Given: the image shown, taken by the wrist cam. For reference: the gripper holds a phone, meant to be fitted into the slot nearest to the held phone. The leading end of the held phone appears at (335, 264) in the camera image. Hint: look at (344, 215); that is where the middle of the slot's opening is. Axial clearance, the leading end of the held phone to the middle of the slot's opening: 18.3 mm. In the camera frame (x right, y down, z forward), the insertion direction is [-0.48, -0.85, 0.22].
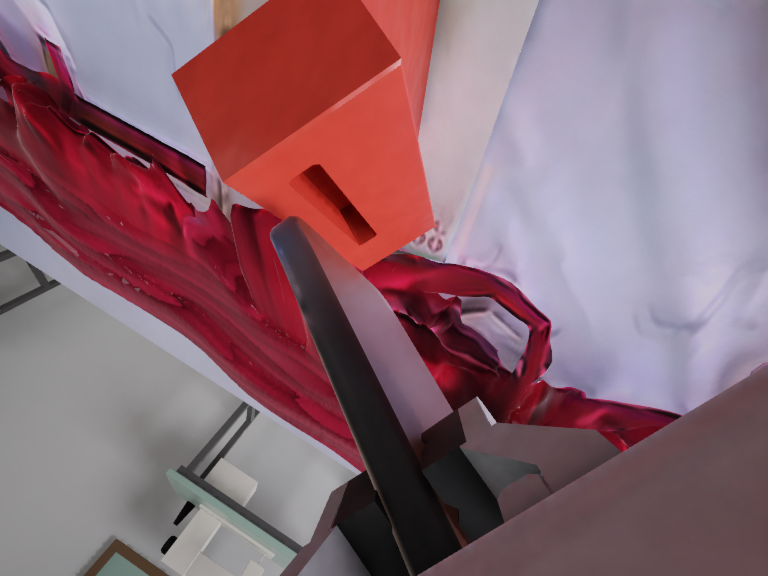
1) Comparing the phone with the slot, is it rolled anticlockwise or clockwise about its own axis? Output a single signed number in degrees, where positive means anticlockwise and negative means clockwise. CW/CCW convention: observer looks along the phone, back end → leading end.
0.6
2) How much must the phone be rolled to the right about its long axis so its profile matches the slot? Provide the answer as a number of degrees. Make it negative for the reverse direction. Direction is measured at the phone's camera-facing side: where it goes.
0.6
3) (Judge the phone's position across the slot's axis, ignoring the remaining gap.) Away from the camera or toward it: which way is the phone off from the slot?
toward
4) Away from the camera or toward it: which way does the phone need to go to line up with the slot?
away
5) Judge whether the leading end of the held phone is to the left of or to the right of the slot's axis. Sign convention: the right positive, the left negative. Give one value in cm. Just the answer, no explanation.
-1.32
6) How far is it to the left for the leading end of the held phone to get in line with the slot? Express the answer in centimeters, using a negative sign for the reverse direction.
-1.32
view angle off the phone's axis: 51.6 degrees
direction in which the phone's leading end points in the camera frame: [-0.46, -0.73, 0.51]
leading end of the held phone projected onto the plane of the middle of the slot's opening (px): (315, 228)
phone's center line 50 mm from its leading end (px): (393, 368)
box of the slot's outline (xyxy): [286, 161, 377, 246]
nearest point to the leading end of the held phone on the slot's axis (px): (364, 251)
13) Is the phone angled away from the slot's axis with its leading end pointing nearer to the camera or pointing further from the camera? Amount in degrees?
further, 18.3 degrees
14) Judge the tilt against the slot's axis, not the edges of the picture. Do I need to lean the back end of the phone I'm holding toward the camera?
No.
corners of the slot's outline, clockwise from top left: (286, 182), (317, 161), (377, 234), (359, 246)
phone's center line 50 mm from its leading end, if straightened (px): (394, 375)
